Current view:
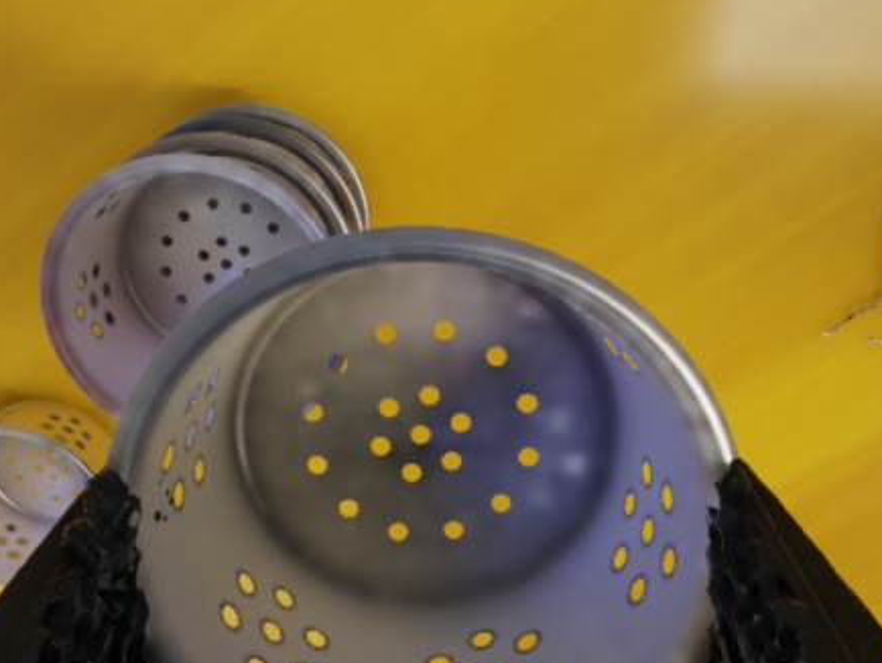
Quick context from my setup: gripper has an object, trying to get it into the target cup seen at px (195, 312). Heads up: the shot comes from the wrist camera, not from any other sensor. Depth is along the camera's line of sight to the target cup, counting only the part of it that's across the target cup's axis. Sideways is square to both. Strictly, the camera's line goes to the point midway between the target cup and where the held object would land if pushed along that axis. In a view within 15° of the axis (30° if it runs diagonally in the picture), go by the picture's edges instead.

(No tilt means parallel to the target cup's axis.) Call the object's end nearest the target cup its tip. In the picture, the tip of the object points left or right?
right

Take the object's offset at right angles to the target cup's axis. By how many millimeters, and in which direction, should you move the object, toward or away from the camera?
27 mm away from the camera

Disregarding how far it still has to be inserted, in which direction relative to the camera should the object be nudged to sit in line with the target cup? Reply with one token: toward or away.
away

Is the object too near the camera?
Yes

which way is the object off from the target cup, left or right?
right

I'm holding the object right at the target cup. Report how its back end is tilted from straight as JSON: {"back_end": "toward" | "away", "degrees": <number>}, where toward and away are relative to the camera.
{"back_end": "toward", "degrees": 8}

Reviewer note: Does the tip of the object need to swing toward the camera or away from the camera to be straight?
The tip needs to swing 8° toward the camera.
